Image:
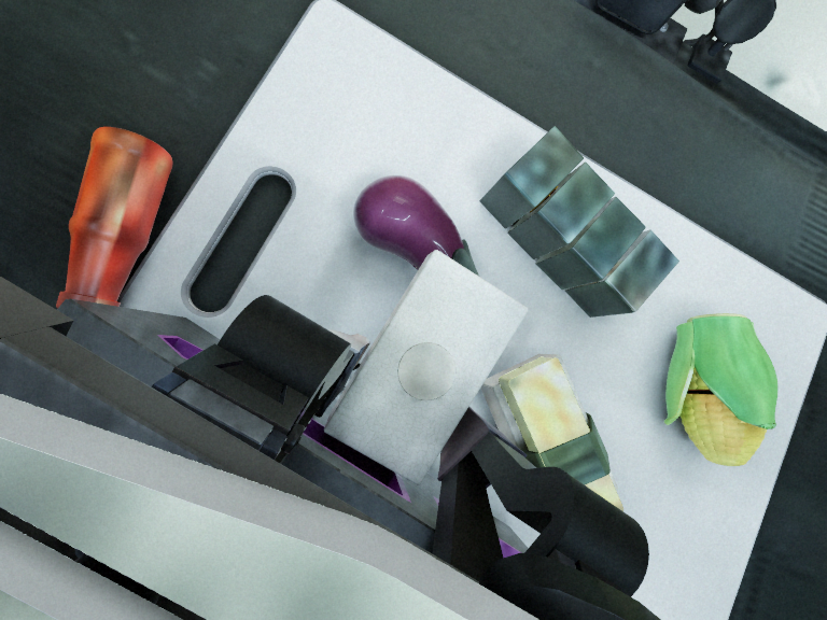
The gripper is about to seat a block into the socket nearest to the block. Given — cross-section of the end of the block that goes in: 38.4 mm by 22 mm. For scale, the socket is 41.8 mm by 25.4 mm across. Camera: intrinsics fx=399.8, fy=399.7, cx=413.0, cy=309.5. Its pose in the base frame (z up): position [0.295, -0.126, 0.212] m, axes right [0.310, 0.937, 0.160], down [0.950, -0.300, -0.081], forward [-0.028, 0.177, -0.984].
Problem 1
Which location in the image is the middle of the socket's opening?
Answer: (351, 452)
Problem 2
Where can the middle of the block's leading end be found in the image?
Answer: (372, 447)
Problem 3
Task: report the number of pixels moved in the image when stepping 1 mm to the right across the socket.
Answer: 2.8
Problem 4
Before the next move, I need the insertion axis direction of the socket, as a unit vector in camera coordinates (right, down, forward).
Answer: [-0.55, 0.82, -0.16]
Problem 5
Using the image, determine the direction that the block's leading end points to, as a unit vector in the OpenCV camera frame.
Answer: [-0.53, 0.85, 0.01]
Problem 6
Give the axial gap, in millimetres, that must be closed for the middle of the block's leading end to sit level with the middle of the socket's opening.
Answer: 5.8 mm
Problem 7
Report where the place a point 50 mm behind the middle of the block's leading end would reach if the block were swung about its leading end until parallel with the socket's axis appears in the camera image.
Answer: (445, 333)
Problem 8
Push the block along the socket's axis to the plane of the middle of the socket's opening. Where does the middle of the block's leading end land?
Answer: (363, 461)
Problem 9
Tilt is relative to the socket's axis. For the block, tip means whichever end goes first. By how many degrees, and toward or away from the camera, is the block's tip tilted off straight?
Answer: 10 degrees, away from the camera.
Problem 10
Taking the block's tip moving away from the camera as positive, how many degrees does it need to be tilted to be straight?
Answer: -10°
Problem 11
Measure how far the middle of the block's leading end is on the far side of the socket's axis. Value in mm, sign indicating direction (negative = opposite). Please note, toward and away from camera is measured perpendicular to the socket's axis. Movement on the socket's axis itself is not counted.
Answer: 0.4
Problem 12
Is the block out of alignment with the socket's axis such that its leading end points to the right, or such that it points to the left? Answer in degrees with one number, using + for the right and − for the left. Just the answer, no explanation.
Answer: 1
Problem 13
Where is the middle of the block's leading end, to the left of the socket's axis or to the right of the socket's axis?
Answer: Right
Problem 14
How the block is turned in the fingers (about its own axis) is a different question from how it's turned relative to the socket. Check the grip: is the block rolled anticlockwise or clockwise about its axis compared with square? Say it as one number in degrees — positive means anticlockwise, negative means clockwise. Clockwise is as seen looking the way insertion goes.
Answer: 0
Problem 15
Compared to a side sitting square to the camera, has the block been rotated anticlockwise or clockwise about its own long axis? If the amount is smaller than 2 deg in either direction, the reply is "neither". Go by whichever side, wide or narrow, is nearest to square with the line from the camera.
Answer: Anticlockwise
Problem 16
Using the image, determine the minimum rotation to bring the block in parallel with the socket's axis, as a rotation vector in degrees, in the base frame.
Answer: [-8, -6, -3]
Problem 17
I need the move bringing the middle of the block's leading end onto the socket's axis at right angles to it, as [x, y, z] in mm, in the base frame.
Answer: [-4.2, -3.3, -0.5]
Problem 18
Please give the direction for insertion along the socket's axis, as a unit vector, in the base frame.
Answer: [0.62, -0.79, 0.00]
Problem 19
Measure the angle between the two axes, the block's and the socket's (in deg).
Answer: 10 deg
